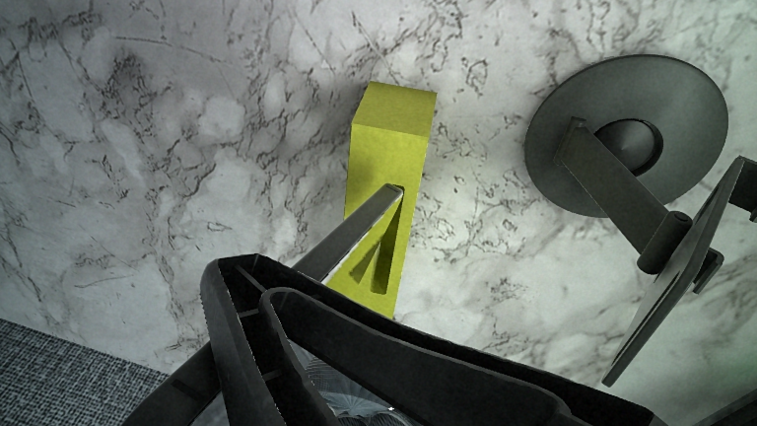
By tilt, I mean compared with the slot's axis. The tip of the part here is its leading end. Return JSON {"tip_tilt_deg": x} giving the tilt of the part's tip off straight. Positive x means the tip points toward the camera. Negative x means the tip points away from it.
{"tip_tilt_deg": -19}
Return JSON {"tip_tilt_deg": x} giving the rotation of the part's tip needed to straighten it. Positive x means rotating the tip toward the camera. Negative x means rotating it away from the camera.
{"tip_tilt_deg": 19}
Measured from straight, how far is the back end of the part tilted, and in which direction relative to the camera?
19°, toward the camera
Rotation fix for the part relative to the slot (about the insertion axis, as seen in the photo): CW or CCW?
CCW
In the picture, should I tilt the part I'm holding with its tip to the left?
Yes
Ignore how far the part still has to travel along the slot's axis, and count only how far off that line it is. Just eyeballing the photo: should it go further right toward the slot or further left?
It should go further right.
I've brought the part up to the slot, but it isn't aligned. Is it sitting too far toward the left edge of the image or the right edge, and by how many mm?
The left edge, 7.8 mm
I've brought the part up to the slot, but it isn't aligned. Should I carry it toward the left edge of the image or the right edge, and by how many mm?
The right edge, 7.8 mm
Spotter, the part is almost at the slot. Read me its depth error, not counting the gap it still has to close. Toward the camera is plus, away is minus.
+16.1 mm
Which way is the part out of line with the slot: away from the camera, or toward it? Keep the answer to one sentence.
It is out of line toward the camera.
